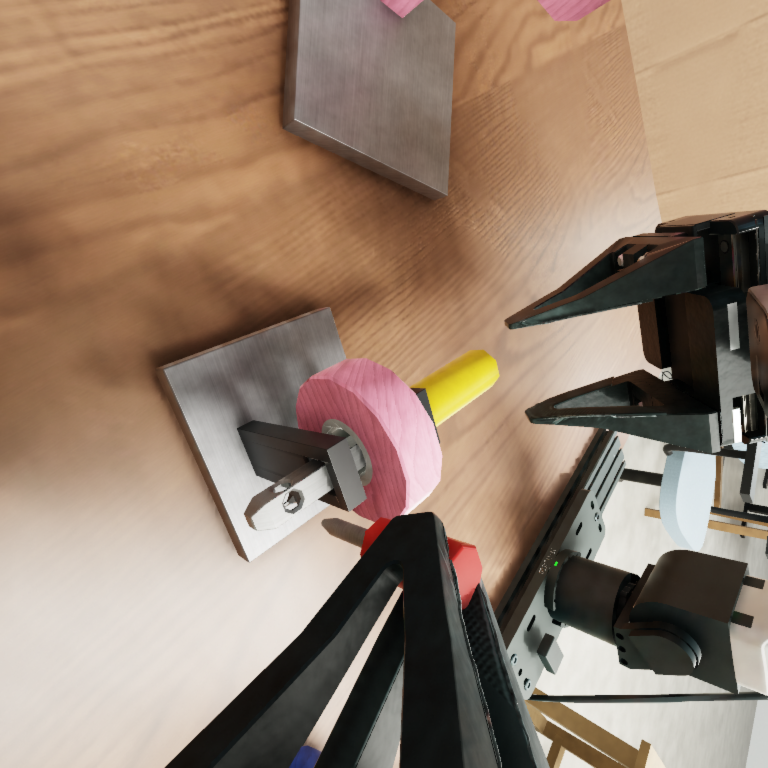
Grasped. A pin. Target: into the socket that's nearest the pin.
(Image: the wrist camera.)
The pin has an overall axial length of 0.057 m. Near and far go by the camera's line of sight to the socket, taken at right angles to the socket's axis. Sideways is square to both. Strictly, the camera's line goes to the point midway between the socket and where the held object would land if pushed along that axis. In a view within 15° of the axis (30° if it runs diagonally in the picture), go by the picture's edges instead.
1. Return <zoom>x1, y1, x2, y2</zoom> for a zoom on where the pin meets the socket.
<zoom>230, 430, 410, 610</zoom>
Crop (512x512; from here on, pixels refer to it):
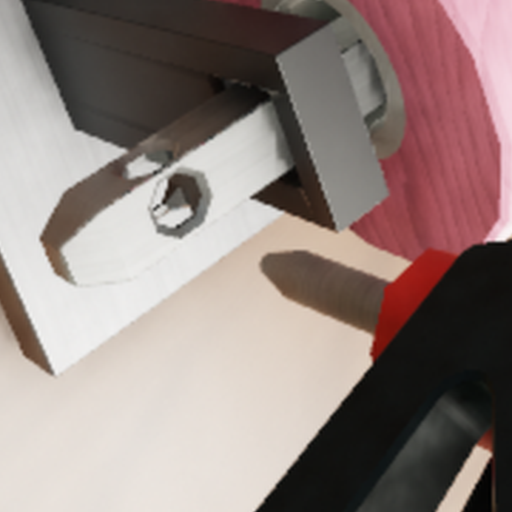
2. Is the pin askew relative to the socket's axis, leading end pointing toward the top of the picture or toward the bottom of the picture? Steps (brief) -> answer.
Leading end at (267, 263)
20 mm back along its center line: (379, 307)
If it were straight, that would be at (375, 312)
The difference has a component of 6.1 px toward the top of the picture
At about 10.14 px/mm, that's 6.1 / 10.14 = 0.6 mm
Its rear end leans asin(0.6 / 20) = 2° that way, so its leading end points toward the bottom of the picture
=> Down
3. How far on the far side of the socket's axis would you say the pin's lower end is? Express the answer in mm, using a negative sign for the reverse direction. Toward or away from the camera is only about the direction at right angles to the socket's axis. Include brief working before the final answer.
Leading end at (267, 263), socket at (180, 202)
Gap along the axis ≈ 24.3 mm
Pushed straight in, it lands at (162, 215)
Its miss has a component of 11.4 px to the near side
Scale that way ≈ 6.41 px/mm
Offset = 11.4 / 6.41 = 1.8 mm
=> -1.8
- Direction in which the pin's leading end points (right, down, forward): [-0.68, 0.00, 0.73]
